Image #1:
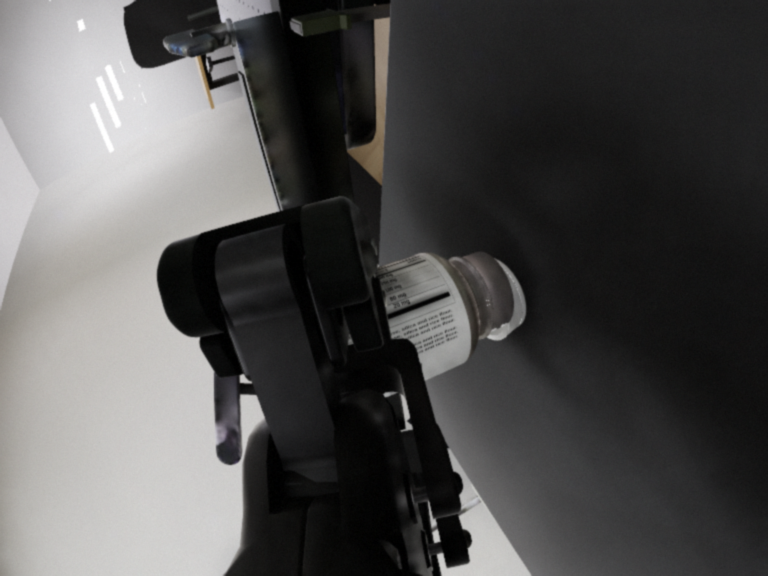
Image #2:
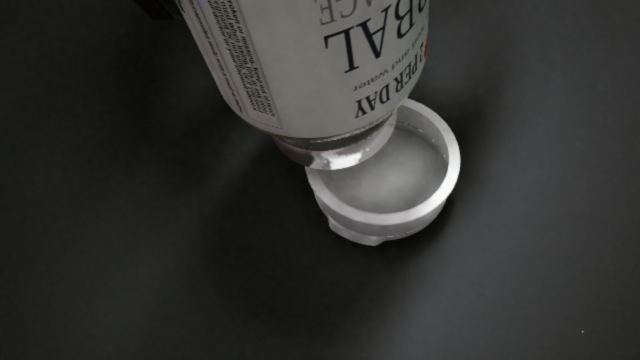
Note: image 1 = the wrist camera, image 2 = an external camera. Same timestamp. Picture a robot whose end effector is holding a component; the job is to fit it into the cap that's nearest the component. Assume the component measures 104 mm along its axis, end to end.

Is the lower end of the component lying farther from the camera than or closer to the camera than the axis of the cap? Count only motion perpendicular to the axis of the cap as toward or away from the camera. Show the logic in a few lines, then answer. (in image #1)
Image #1: leading end at [489, 289], cap at [480, 303]
Image #2: leading end at [332, 113], cap at [381, 154]
Let g be the gap along the axis, d the offset away from image #1's camera, and s the offset downward in image #1
s ≈ -3.9 mm
In image #1 it looks -6.2 mm out along the axis: 0.88 g + 0.48 d + 0.01 s = -6.2
In image #2 it looks 10.5 mm out along the axis: 0.55 g - 0.65 d + 0.53 s = 10.5
Solving: g = 2.4 mm, d = -17.3 mm
Answer: Closer

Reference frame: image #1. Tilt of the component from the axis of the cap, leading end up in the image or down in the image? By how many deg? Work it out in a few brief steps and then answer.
Leading end at [489, 289]
30 mm back along its center line: [431, 312]
If it were straight, that would be at [433, 318]
The difference has a component of 6.4 px up in the image
At about 2.39 px/mm, that's 6.4 / 2.39 = 2.7 mm
Its back end leans asin(2.7 / 30) = 5° that way, so its leading end points down in the image
Answer: Down, 5°

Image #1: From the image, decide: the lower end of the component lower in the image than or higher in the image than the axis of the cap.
Higher
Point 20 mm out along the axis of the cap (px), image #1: [447, 320]
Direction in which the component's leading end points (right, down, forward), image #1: [0.91, -0.31, 0.28]
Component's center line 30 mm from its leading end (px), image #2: [315, 37]
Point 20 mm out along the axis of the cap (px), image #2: [384, 107]
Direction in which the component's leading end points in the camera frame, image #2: [0.14, 0.47, 0.87]
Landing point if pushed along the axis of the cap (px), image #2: [332, 119]
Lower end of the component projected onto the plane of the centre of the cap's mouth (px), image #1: [493, 287]

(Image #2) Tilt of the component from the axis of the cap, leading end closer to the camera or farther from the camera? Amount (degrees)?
Farther, 2°
